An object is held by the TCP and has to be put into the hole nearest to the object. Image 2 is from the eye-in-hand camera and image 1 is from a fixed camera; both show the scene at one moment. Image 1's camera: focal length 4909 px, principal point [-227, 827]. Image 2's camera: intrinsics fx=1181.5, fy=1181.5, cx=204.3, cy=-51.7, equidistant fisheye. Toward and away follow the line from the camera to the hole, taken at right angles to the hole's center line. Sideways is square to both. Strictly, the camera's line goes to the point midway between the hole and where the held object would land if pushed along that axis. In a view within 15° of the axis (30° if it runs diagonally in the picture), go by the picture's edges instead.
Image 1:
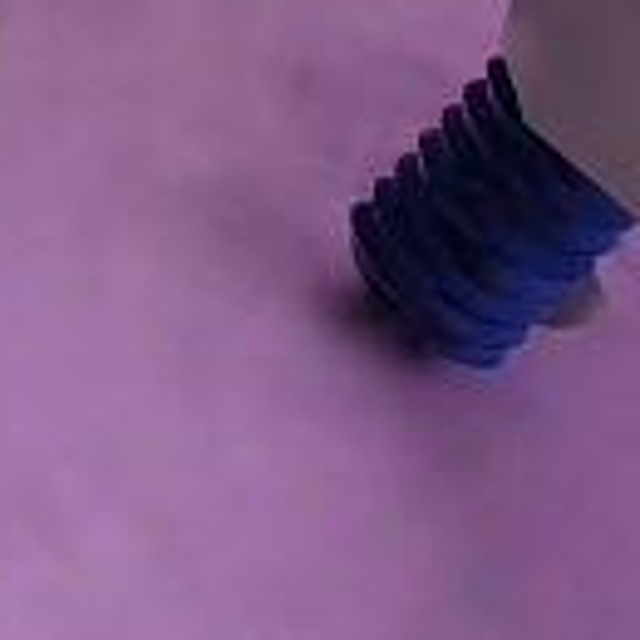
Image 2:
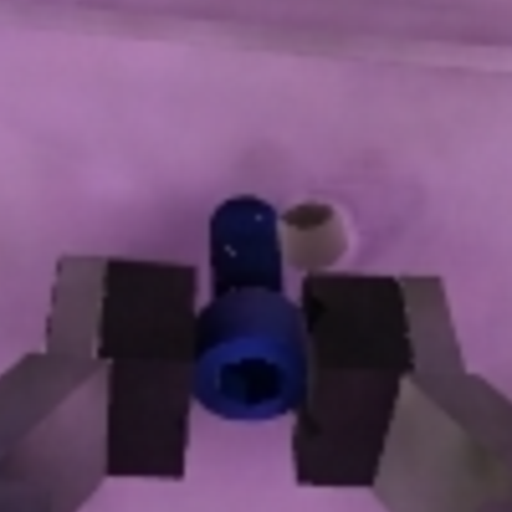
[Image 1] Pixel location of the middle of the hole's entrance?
[498, 254]
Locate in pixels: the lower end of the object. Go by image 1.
[422, 290]
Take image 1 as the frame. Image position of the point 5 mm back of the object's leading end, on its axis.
[510, 200]
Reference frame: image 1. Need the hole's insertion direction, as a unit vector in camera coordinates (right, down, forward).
[-0.34, 0.74, 0.58]
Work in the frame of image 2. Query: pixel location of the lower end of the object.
[243, 220]
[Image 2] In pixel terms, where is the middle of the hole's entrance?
[311, 237]
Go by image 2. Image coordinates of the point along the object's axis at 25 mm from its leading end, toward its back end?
[248, 365]
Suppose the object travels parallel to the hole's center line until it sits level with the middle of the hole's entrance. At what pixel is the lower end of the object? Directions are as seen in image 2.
[243, 215]
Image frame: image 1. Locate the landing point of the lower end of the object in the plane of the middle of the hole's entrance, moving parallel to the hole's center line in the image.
[407, 318]
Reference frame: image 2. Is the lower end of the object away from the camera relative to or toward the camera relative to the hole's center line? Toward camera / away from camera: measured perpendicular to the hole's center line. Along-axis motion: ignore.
Toward
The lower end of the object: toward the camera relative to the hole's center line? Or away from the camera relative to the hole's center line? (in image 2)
Toward
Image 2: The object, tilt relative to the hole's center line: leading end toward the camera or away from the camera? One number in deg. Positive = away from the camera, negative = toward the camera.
-16
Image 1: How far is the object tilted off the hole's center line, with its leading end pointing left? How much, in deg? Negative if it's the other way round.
16
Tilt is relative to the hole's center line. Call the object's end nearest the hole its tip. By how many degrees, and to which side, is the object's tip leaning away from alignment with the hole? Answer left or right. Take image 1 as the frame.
16 degrees, left
